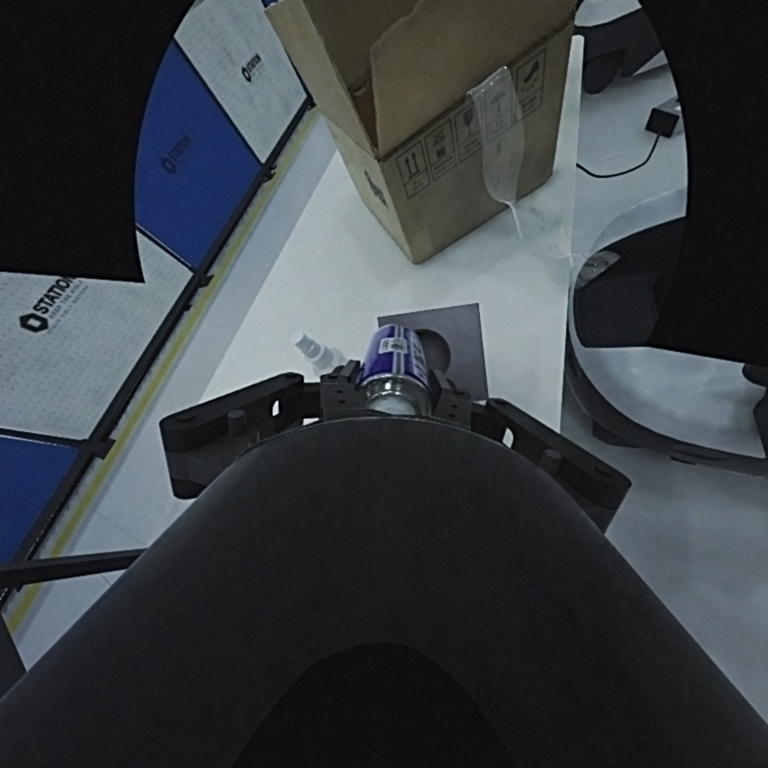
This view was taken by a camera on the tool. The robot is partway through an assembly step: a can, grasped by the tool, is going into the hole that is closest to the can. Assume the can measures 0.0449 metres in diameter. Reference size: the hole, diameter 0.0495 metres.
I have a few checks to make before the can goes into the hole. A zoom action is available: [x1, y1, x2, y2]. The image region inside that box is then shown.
[300, 200, 510, 410]
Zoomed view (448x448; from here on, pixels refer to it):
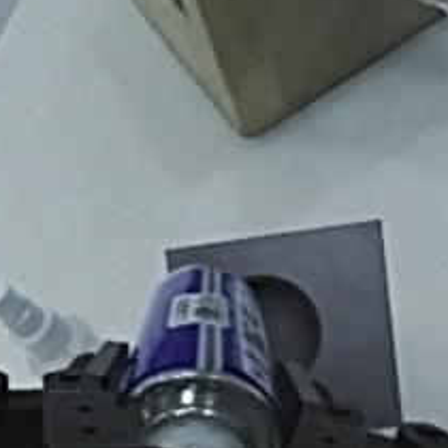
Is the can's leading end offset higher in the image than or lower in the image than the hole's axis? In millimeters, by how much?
6 mm higher
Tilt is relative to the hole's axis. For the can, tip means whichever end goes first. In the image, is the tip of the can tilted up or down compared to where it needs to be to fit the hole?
up
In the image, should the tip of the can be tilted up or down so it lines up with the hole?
down
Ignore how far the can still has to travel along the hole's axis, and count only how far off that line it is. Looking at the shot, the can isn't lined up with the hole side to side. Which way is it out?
Left
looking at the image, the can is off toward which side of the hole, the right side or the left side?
the left side
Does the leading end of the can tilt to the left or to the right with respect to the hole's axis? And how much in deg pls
1 degree right
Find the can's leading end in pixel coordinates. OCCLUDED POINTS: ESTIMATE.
x=202, y=320
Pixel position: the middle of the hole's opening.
x=261, y=335
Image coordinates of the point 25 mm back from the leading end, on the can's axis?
x=200, y=346
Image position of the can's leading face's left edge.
x=145, y=319
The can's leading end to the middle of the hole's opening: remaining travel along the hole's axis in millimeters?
Can't tell exactly from nearly end-on: probably 2 to 26 mm. A look from the side would settle it.
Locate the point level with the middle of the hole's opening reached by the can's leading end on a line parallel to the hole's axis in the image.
x=202, y=322
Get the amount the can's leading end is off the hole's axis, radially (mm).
25
